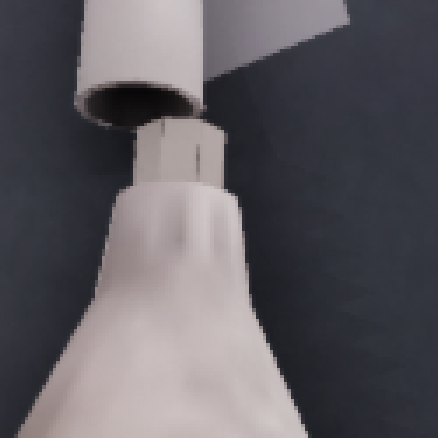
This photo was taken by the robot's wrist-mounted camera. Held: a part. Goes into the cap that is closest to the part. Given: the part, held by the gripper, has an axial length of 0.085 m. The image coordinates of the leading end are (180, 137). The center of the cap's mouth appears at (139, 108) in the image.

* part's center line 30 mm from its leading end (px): (168, 368)
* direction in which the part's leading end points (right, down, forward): [0.05, -0.99, 0.10]
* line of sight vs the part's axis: 66.0°
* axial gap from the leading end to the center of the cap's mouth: 1.6 mm
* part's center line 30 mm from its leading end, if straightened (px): (170, 370)
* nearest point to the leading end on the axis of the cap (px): (138, 121)

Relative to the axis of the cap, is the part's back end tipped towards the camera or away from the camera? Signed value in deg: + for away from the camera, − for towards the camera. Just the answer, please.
-3.5

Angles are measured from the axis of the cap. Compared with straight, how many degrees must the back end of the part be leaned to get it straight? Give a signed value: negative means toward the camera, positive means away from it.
+3.5°

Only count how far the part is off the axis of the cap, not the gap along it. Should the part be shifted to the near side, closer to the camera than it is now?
Yes

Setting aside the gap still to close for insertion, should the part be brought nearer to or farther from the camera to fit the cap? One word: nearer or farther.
nearer
